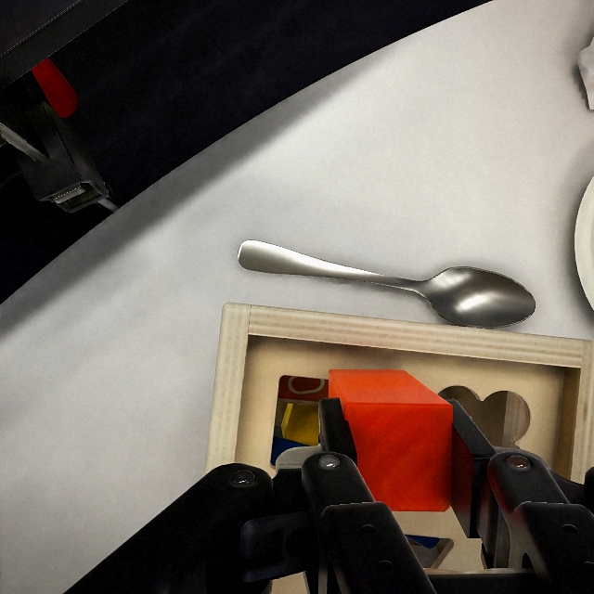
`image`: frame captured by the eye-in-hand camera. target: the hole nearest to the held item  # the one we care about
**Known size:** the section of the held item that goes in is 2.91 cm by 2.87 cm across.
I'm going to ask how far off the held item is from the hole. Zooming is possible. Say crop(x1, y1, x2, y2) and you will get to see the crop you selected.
crop(260, 250, 580, 570)
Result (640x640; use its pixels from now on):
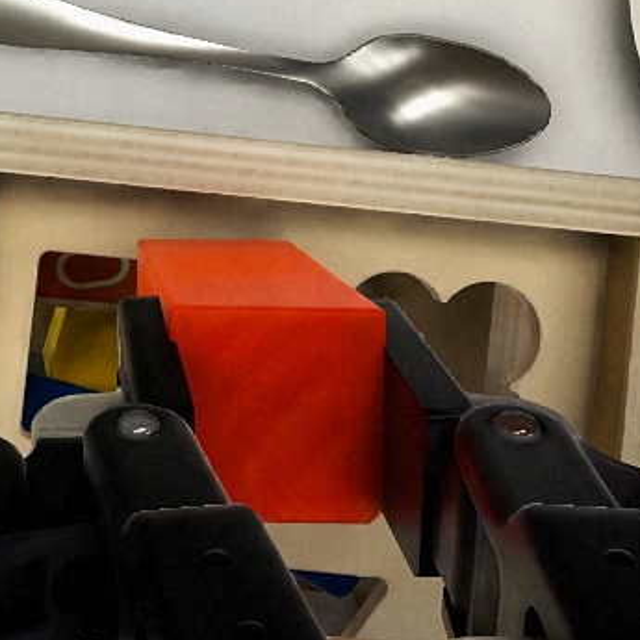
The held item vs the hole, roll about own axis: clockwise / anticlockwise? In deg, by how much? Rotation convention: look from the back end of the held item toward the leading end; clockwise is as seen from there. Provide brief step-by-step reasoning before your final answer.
Across its leading end, its midline runs from [136, 316] to [290, 316]
Matched to the hole, that would run from [136, 307] to [290, 324]
So it's rolled about 6° anticlockwise
Answer: anticlockwise, 6 deg
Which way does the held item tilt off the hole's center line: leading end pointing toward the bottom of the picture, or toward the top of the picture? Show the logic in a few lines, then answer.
Leading end at [213, 316]
50 mm back along its center line: [262, 393]
If it were straight, that would be at [281, 380]
The difference has a component of 13.3 px toward the bottom of the picture
At about 7.14 px/mm, that's 13.3 / 7.14 = 1.9 mm
Its back end leans asin(1.9 / 50) = 2° that way, so its leading end points toward the top of the picture
Answer: up
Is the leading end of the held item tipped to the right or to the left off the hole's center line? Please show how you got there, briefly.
Leading end at [213, 316]
50 mm back along its center line: [262, 393]
If it were straight, that would be at [281, 380]
The difference has a component of 18.8 px to the left
At about 7.0 px/mm, that's 18.8 / 7.0 = 2.7 mm
Its back end leans asin(2.7 / 50) = 3° that way, so its leading end points to the right
Answer: right
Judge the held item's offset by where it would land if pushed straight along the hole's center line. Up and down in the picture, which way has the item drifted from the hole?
Up
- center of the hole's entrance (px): [122, 352]
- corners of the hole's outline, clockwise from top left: [39, 249], [224, 268], [204, 455], [18, 438]
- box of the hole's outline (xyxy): [18, 249, 224, 455]
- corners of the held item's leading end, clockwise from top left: [136, 238], [291, 238], [290, 393], [136, 393]
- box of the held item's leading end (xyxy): [136, 238, 291, 393]
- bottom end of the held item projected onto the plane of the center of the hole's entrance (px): [212, 314]
